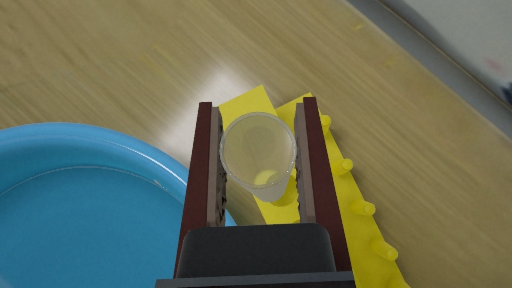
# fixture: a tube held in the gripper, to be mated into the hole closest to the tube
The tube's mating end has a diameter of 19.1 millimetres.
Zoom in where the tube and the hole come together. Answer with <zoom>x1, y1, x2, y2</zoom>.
<zoom>210, 130, 320, 240</zoom>
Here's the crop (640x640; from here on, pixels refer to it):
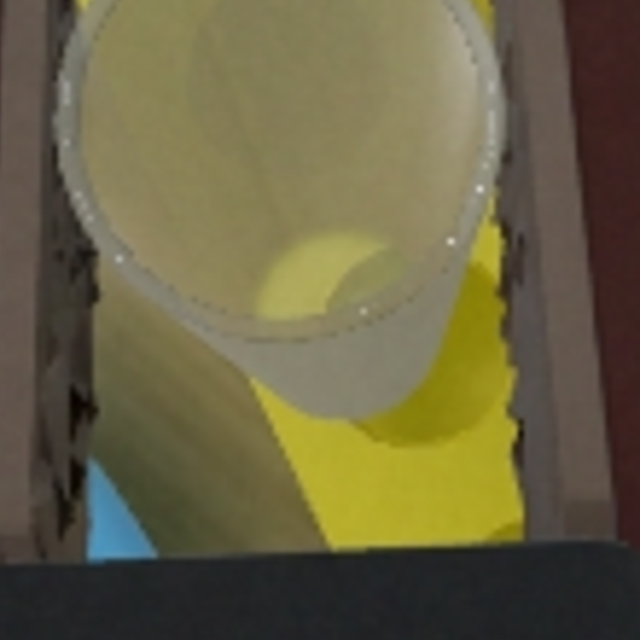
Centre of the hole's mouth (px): (418, 346)
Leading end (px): (344, 326)
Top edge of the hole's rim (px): (418, 242)
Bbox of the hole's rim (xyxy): [315, 243, 521, 449]
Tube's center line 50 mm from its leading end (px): (335, 299)
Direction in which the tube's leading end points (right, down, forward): [0.04, 0.12, 0.99]
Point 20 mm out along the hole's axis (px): (417, 346)
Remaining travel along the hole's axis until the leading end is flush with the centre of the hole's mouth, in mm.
Can't tell exactly from nearly end-on: probably 0 to 24 mm. A look from the side would settle it.
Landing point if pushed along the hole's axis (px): (347, 326)
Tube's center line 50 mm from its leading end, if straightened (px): (328, 324)
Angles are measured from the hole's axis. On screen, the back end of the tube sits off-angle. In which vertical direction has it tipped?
Up
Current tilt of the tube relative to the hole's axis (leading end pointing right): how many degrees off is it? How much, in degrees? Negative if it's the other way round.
-0.7
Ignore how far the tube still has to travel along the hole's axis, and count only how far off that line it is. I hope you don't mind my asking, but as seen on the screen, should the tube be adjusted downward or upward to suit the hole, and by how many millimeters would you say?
Downward, 2 mm
